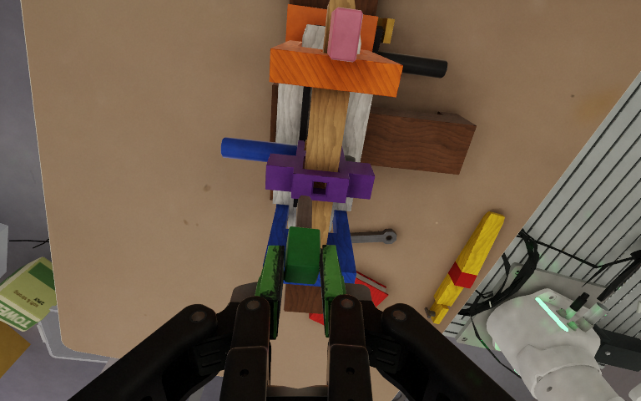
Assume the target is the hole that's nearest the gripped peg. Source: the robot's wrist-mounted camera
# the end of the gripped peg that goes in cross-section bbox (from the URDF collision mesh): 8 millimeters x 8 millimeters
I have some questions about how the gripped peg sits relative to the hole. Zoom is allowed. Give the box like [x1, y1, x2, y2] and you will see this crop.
[270, 150, 370, 250]
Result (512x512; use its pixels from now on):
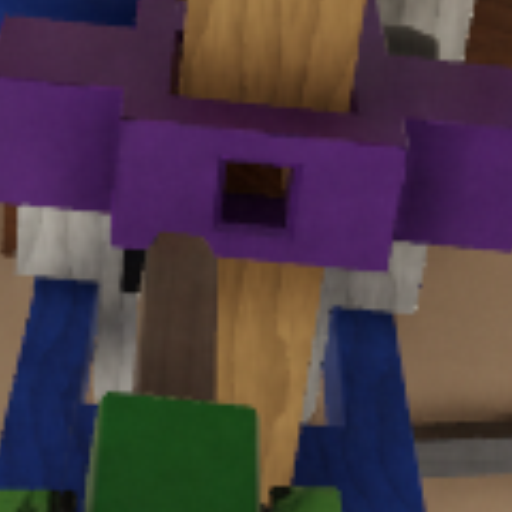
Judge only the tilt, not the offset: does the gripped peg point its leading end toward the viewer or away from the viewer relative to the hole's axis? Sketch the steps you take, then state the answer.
Leading end at (178, 248)
30 mm back along its center line: (171, 455)
If it were straight, that would be at (167, 396)
The difference has a component of 65.6 px away from the viewer
At about 8.36 px/mm, that's 65.6 / 8.36 = 7.8 mm
Its tail end leans asin(7.8 / 30) = 15° that way, so its leading end points toward the viewer
=> Toward
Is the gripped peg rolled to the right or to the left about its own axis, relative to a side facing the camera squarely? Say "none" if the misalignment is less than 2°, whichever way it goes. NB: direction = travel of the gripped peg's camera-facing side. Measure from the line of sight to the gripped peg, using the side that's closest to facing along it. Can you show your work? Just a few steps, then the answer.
Across its leading end, its midline runs from (153, 245) to (204, 251)
Square to the camera, that would run from (152, 247) to (204, 249)
So it's rolled about 6° to the right
=> Right
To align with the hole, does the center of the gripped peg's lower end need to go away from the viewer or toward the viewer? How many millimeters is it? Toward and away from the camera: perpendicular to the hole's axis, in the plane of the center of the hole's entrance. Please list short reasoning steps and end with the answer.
Leading end at (178, 248), hole at (256, 198)
Gap along the axis ≈ 18.8 mm
Pushed straight in, it lands at (184, 175)
Its miss has a component of 20.4 px toward the viewer
Scale that way ≈ 7.22 px/mm
Offset = 20.4 / 7.22 = 2.8 mm
=> 2.8 mm away
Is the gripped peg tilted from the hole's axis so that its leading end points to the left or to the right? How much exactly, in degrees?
1° left
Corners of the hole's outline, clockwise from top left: (223, 160), (298, 168), (289, 234), (216, 227)
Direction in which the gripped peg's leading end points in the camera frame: [-0.01, -0.70, 0.72]
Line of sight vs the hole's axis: 27°
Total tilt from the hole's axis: 15°
